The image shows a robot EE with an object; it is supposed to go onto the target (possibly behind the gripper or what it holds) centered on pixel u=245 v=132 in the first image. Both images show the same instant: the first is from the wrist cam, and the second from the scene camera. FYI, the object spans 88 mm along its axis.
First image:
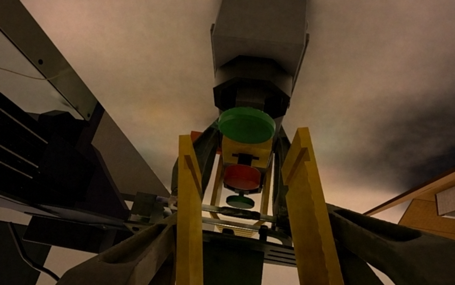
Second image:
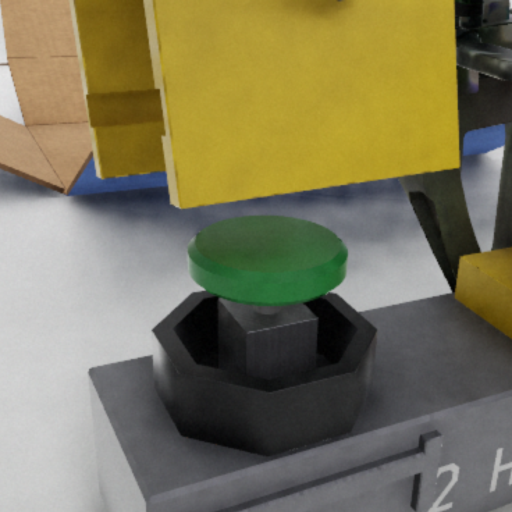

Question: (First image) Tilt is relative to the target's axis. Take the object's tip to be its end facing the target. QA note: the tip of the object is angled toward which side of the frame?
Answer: Left

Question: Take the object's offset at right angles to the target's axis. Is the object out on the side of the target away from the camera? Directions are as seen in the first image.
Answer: No

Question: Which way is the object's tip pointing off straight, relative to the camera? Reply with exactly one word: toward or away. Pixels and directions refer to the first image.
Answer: away

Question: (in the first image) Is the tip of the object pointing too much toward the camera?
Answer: No
